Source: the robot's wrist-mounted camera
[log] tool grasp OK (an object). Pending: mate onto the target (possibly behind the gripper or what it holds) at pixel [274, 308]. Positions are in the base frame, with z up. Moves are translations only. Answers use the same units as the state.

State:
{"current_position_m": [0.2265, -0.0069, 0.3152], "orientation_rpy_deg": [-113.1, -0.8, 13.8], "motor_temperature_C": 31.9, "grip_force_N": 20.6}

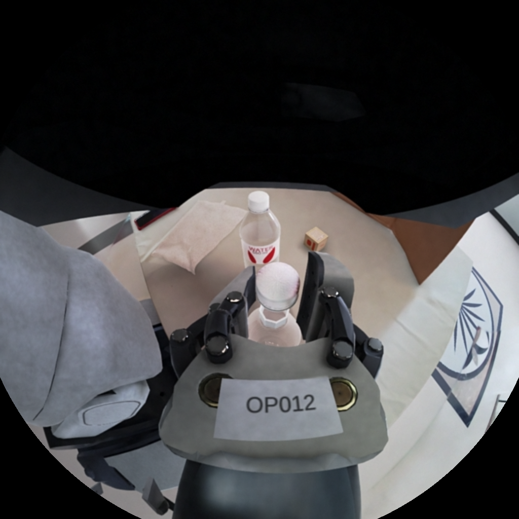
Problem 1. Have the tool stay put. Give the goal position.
[0.2265, -0.0069, 0.3152]
